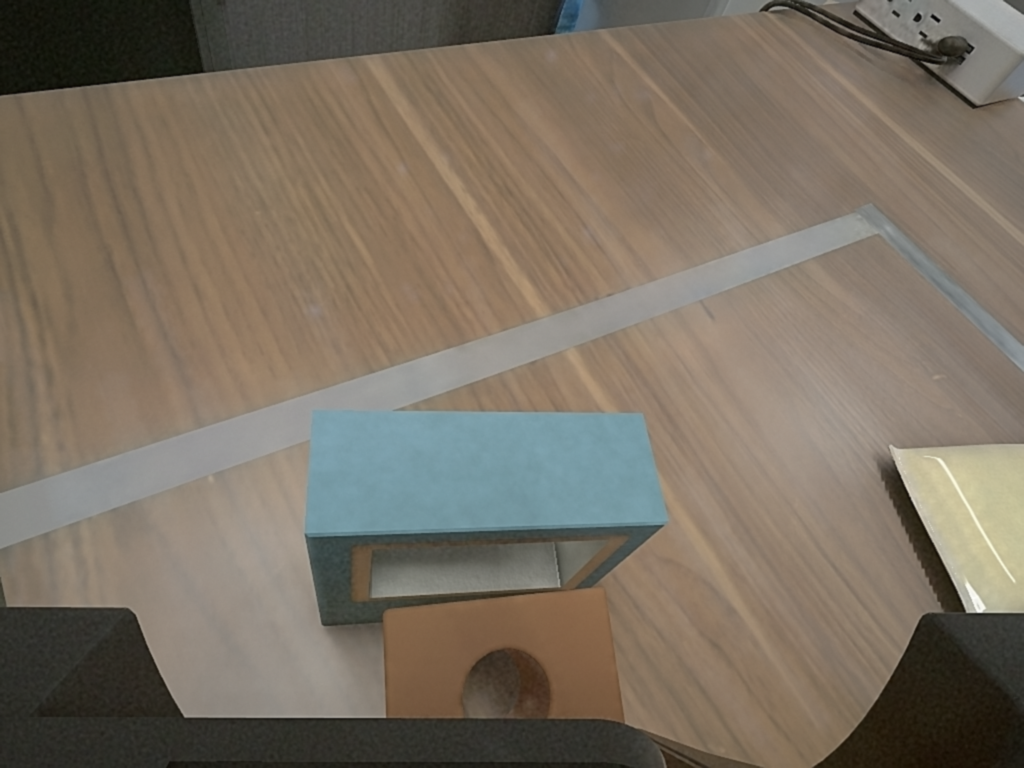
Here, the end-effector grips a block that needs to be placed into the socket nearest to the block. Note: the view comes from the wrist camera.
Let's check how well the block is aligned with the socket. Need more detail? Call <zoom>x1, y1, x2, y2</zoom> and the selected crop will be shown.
<zoom>320, 258, 830, 768</zoom>
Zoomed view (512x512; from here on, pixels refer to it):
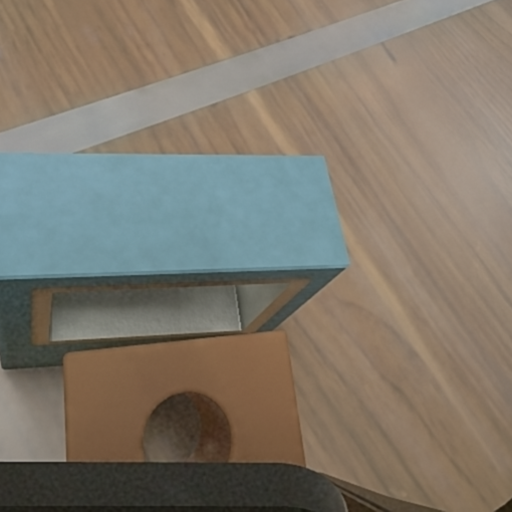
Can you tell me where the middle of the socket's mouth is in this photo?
[161, 314]
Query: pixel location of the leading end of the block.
[167, 344]
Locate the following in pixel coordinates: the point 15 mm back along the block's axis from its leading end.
[173, 406]
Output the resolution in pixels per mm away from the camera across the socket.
1.0
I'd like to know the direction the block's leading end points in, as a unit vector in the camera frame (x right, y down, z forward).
[-0.10, -0.93, 0.34]
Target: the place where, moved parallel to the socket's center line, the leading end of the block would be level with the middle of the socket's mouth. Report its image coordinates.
[165, 314]
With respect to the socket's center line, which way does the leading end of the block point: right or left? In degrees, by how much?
0.2° left
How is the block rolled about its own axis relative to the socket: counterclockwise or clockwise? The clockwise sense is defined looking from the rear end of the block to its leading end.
Counterclockwise
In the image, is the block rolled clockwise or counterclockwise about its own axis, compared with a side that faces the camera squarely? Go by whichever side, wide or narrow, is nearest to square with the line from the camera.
Clockwise
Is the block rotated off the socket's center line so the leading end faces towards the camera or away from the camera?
Towards
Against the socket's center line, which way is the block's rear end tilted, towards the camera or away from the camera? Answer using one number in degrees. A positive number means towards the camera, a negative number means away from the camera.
-11.2
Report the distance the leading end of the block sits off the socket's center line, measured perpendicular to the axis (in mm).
1.1
